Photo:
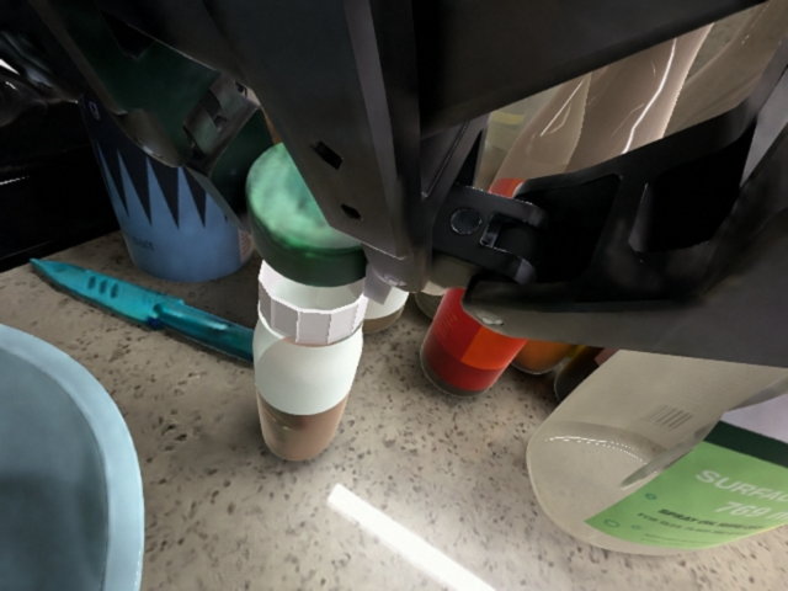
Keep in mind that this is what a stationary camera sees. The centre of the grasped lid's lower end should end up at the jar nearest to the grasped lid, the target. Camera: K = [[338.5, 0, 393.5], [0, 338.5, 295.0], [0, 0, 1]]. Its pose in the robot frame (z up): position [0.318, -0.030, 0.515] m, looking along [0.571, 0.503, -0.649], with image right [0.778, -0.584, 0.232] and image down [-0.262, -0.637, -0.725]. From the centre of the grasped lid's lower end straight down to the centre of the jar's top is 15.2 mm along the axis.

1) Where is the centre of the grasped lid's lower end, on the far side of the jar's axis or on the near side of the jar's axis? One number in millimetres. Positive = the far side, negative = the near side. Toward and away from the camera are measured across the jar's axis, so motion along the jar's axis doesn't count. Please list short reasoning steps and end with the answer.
Lower end at [324, 228], jar at [317, 274]
Gap along the axis ≈ 15.2 mm
Pushed straight on, it lands at [319, 267]
Its miss has a component of 7.1 px to the far side
Scale that way ≈ 1.89 px/mm
Offset = 7.1 / 1.89 = 3.8 mm
Answer: 3.8
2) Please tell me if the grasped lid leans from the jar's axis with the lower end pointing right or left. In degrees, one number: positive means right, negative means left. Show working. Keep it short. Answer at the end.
Lower end at [324, 228]
10 mm back along its center line: [326, 207]
If it were straight, that would be at [327, 199]
The difference has a component of 0.0 px right
At about 3.59 px/mm, that's 0.0 / 3.59 = 0.0 mm
Its top leans asin(0.0 / 10) = 0° that way
Answer: 0
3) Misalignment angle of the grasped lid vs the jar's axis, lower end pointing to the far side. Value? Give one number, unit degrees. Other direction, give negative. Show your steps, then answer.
If it were straight, the grasped lid would be seen about 58° from end-on
It's seen about 38° from end-on
Its top leans 58 - 38 = 20° to the near side, so its lower end points to the far side
Answer: 20
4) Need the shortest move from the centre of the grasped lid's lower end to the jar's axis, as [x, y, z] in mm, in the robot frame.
[-2.3, -3.0, 0.0]
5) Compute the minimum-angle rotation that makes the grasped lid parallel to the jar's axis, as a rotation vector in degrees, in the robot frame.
[-17, 10, 0]
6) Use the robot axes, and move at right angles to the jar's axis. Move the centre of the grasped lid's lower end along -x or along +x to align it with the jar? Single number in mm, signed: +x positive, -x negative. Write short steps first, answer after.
Move right ≈ -0.4 mm, along [0.85, -0.52, 0.00]
Move to the far side ≈ -3.7 mm, along [0.52, 0.85, 0.00]
x: -0.4 × 0.85 + -3.7 × 0.52 = -2.3 mm
Answer: -2.3
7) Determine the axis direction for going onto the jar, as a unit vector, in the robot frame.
[0.00, 0.00, -1.00]
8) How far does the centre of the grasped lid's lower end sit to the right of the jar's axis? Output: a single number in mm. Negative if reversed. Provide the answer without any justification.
0.4
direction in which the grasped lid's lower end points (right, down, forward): [-0.25, 0.45, 0.86]
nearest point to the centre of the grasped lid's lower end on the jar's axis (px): [322, 235]
